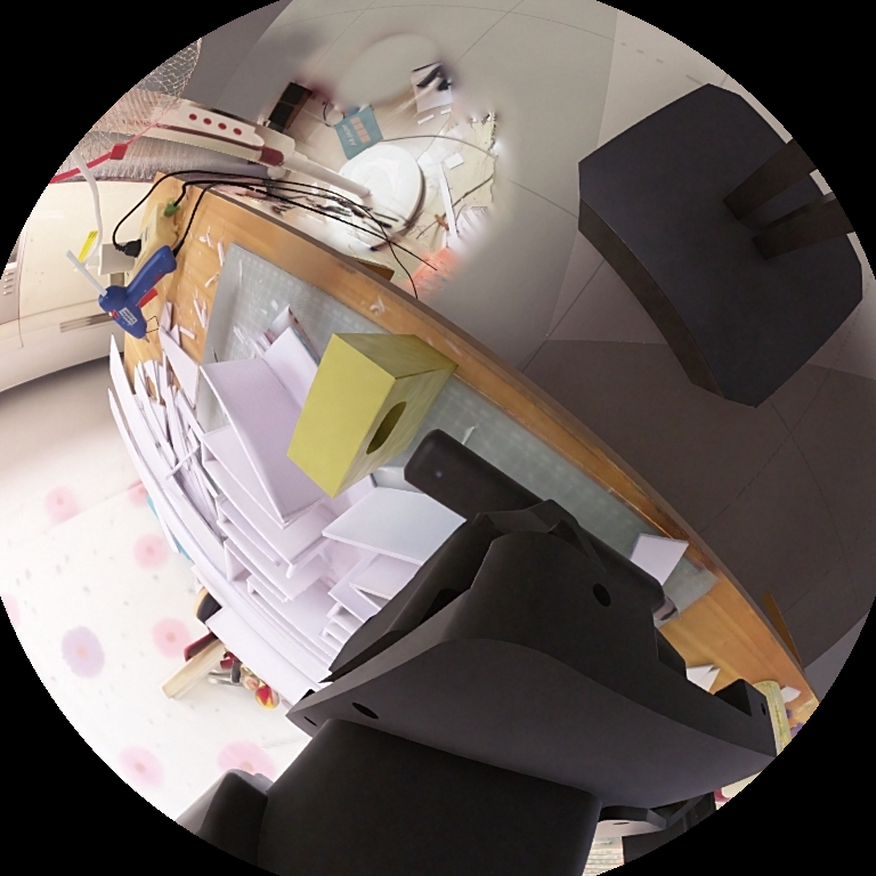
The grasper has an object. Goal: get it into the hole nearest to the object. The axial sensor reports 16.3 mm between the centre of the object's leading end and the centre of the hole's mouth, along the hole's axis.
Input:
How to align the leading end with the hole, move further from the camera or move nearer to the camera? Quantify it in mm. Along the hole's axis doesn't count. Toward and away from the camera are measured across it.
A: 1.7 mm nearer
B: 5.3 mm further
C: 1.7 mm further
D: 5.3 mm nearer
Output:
B

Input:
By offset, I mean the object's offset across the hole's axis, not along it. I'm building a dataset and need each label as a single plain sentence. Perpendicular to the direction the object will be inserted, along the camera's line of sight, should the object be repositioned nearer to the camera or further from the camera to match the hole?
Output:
It should be repositioned further from the camera.

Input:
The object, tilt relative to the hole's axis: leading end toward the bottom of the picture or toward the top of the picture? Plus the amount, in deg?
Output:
4.2° down

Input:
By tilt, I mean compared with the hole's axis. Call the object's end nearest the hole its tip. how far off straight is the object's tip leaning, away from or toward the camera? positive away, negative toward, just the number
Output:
-7.6°
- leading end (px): (415, 450)
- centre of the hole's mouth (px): (386, 428)
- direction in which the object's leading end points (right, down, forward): [-0.83, -0.56, 0.00]
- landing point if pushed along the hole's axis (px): (383, 425)
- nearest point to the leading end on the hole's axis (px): (417, 452)
